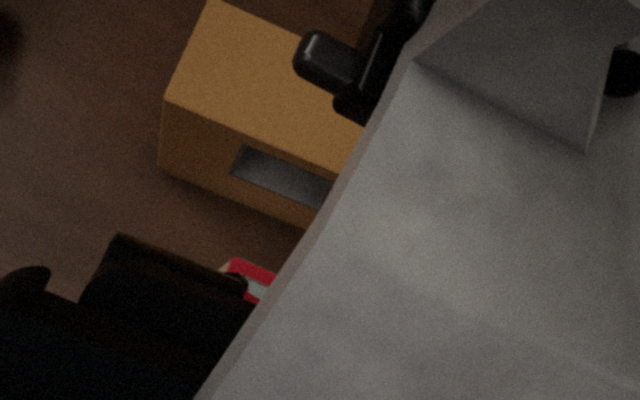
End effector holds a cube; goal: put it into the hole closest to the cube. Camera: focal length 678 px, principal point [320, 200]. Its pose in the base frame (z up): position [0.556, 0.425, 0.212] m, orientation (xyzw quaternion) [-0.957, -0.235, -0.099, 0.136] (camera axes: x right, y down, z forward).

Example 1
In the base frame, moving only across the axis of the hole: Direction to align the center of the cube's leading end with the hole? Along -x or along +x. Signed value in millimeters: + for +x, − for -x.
-3.8
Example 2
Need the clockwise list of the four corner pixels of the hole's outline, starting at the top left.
[246, 146], [345, 188], [318, 210], [232, 174]
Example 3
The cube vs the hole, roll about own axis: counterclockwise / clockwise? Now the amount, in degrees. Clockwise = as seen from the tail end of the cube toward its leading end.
5.4° clockwise
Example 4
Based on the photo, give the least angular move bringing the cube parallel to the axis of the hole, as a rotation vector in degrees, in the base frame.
[8, 1, 1]
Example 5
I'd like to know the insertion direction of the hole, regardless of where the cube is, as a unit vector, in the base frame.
[-0.11, 0.99, 0.00]
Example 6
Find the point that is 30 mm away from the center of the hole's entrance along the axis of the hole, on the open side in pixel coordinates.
[251, 269]
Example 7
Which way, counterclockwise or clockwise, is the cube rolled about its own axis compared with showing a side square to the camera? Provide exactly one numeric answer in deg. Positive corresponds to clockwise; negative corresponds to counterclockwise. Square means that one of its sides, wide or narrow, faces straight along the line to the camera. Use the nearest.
13.1
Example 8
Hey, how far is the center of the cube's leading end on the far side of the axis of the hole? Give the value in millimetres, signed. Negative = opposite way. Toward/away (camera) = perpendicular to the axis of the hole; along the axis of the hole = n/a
-19.2
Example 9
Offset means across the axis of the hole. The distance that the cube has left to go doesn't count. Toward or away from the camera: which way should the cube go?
Away from the camera
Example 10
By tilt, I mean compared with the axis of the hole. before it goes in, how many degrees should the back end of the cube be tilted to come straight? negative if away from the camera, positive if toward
-7.7°
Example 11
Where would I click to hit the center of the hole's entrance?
[285, 180]
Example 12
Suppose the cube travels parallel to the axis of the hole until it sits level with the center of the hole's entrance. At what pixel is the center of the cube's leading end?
[311, 169]
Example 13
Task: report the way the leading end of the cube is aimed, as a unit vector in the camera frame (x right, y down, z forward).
[0.31, -0.86, 0.42]
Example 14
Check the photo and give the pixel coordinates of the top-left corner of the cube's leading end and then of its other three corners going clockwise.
[205, 277], [233, 253], [337, 300], [296, 317]
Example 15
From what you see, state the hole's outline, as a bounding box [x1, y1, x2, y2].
[232, 146, 345, 210]
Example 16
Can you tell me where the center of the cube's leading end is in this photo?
[267, 288]
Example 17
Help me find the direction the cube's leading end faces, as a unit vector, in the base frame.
[-0.09, 0.99, -0.13]
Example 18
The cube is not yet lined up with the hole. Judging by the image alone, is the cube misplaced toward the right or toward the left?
Toward the right
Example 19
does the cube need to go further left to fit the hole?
yes
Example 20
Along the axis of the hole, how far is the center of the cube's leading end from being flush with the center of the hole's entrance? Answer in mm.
36.6 mm
